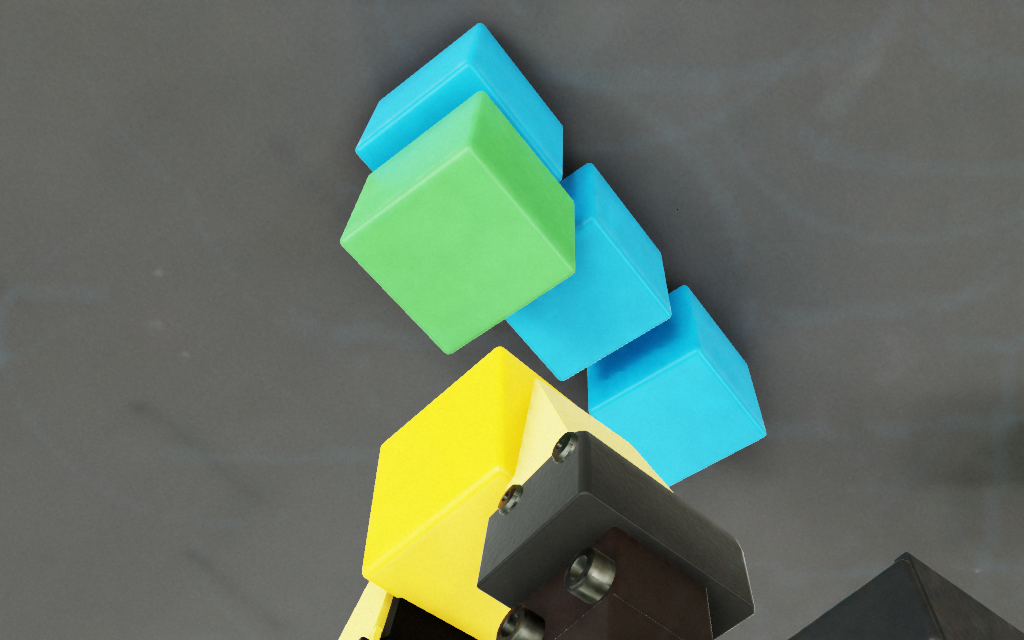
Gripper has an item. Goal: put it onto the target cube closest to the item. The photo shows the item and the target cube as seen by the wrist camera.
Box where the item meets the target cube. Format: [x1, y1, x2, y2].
[270, 140, 730, 600]
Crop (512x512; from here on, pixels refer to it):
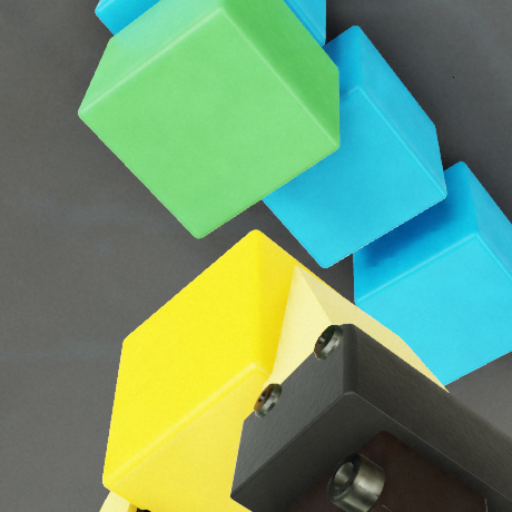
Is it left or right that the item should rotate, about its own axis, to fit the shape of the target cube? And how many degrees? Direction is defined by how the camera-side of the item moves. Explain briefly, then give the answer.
Across its leading end, its midline runs from (185, 283) to (324, 386)
Matched to the target cube, that would run from (195, 275) to (315, 392)
So it's rolled about 8° left
Answer: Right, 8 degrees
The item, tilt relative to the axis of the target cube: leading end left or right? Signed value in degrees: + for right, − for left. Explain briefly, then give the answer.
Leading end at (257, 336)
10 mm back along its center line: (257, 381)
If it were straight, that would be at (253, 379)
The difference has a component of 4.2 px right
At about 6.8 px/mm, that's 4.2 / 6.8 = 0.6 mm
Its tail end leans asin(0.6 / 10) = 3° that way, so its leading end points left
Answer: -3
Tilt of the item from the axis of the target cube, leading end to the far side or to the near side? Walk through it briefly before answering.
Leading end at (257, 336)
10 mm back along its center line: (257, 381)
If it were straight, that would be at (253, 379)
The difference has a component of 1.7 px to the far side
At about 5.22 px/mm, that's 1.7 / 5.22 = 0.3 mm
Its tail end leans asin(0.3 / 10) = 2° that way, so its leading end points to the near side
Answer: Near side
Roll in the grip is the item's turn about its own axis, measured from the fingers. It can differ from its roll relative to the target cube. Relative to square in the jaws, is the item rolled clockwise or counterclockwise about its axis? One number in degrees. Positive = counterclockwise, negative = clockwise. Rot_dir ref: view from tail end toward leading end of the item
-7
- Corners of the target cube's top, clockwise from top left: (230, 167), (360, 82), (450, 198), (323, 273)
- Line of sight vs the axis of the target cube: 30 degrees
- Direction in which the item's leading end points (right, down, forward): [-0.01, -0.55, 0.84]
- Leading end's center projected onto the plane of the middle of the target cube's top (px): (271, 181)
